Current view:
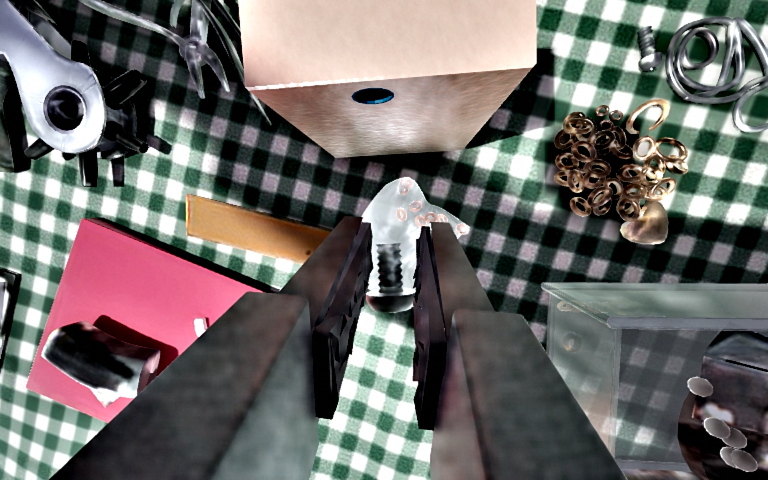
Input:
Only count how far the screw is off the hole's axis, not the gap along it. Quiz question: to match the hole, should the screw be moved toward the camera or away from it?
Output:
Toward it
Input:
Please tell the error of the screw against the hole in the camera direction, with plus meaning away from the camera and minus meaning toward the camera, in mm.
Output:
+3.7 mm
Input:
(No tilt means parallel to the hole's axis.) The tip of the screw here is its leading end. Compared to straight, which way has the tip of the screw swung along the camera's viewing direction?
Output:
Away from the camera
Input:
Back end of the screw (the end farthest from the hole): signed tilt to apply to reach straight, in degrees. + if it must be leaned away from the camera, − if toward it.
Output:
5°
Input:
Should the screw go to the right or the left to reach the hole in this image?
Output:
The left
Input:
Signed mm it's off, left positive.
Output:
-2.0 mm
